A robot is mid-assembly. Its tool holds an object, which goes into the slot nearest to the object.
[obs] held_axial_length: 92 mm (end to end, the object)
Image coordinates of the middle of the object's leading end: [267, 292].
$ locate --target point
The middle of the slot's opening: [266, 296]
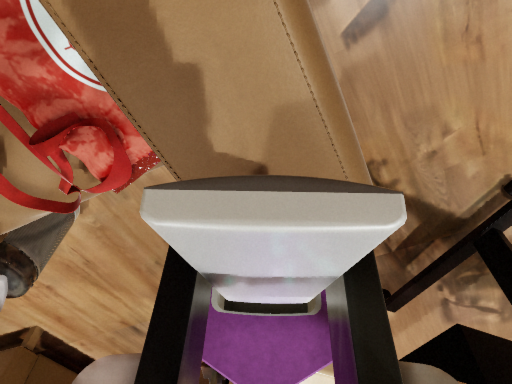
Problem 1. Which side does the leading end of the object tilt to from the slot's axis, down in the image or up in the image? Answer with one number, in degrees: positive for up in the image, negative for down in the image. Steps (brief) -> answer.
Leading end at [267, 292]
50 mm back along its center line: [268, 266]
If it were straight, that would be at [269, 256]
The difference has a component of 10.6 px down in the image
At about 4.22 px/mm, that's 10.6 / 4.22 = 2.5 mm
Its rear end leans asin(2.5 / 50) = 3° that way, so its leading end points up in the image
So: 3

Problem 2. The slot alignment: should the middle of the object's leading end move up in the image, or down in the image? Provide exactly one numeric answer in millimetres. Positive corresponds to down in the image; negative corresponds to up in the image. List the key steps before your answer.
Leading end at [267, 292], slot at [266, 296]
Gap along the axis ≈ 5.6 mm
Pushed straight in, it lands at [267, 295]
Its miss has a component of 1.0 px up in the image
Scale that way ≈ 2.7 px/mm
Offset = 1.0 / 2.7 = 0.4 mm
So: 0.4
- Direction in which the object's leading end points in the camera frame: [0.03, 0.39, 0.92]
